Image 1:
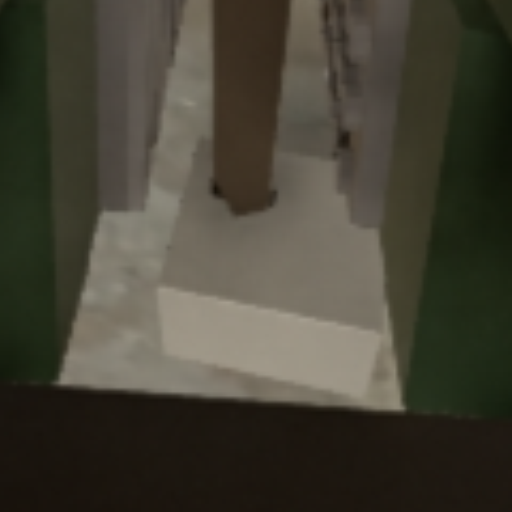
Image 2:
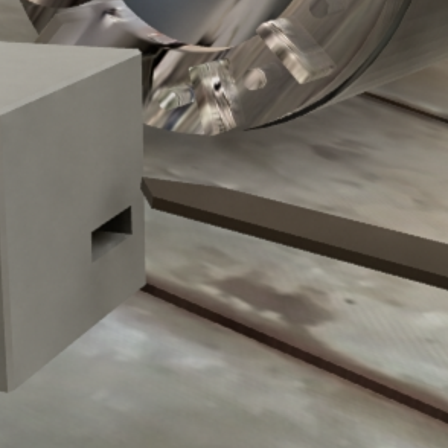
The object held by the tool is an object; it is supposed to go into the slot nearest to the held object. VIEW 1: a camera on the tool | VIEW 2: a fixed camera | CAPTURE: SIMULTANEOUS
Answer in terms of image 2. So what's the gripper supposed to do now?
Tilt the object's back end 9 degrees up in the image and 4 degrees toward the camera, pivoting on its leading end. Shift the object 6.6 mm down in the image and 3.0 mm away from the camera. Then guide it straight in.
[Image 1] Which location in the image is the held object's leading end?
x=239, y=215
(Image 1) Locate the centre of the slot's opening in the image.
x=242, y=192
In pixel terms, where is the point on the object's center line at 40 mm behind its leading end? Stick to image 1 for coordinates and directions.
x=247, y=52
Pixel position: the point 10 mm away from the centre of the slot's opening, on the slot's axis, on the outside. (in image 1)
x=243, y=164
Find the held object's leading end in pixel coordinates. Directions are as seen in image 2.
x=138, y=184
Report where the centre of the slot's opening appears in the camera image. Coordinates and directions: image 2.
x=112, y=233
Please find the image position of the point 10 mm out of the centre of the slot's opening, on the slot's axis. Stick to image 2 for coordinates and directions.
x=184, y=241
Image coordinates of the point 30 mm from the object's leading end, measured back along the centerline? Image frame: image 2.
x=367, y=244
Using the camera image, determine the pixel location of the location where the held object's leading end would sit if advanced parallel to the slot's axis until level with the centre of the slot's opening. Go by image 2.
x=108, y=181
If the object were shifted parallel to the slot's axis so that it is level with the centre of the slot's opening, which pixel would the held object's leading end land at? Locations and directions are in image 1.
x=238, y=226
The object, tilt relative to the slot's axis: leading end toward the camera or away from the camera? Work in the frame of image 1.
toward
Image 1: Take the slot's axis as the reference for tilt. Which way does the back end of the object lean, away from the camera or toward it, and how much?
Away from the camera, 9 degrees.
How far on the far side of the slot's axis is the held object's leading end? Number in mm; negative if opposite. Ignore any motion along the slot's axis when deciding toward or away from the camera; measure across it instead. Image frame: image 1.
-7.2
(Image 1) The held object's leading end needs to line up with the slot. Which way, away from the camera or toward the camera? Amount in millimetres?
away, 7.2 mm
